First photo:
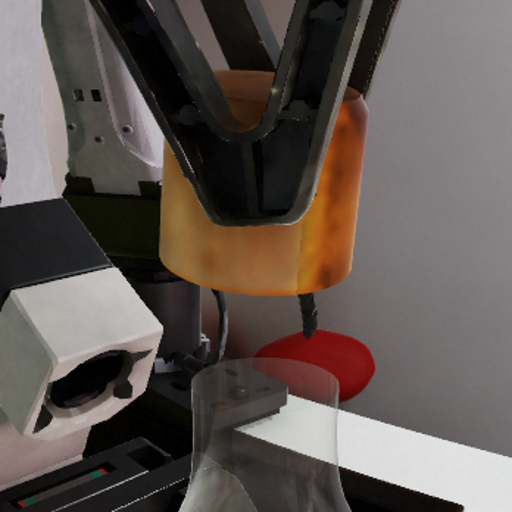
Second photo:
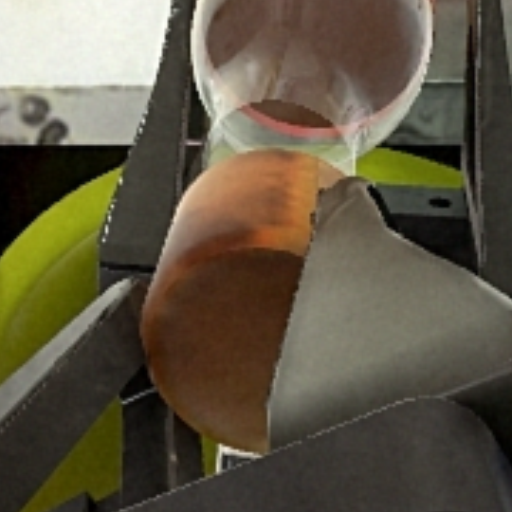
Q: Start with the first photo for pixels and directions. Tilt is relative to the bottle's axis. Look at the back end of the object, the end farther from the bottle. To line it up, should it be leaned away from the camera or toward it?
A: Away
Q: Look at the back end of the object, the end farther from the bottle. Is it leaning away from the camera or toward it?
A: Toward it
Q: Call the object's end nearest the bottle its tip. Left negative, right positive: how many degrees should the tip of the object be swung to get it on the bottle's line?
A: 3°
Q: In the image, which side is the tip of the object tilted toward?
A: Left
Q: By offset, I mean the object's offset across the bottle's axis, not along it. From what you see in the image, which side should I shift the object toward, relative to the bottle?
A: The right
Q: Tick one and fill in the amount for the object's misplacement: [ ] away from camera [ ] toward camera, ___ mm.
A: Toward camera, 1.7 mm
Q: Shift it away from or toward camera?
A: Away
